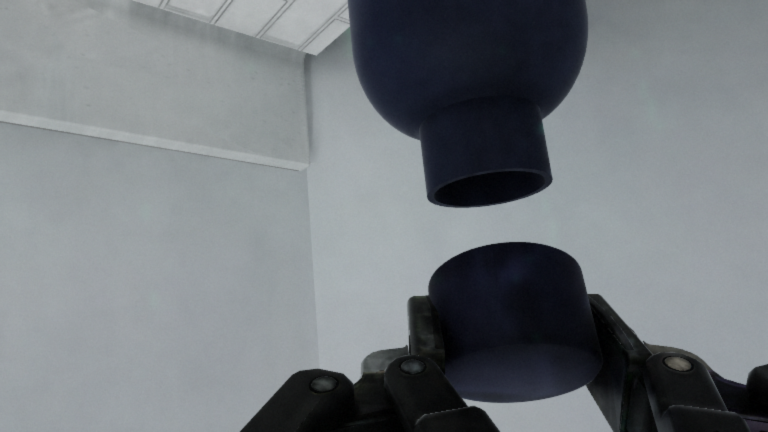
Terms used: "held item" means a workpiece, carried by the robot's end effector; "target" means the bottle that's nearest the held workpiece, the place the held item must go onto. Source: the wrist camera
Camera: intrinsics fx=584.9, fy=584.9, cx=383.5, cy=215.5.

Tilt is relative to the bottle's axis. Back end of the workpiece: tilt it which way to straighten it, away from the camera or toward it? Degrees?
Away from the camera, 22°

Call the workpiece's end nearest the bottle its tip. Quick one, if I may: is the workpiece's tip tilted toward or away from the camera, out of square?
Away

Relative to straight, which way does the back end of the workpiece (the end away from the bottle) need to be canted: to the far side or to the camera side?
Far side
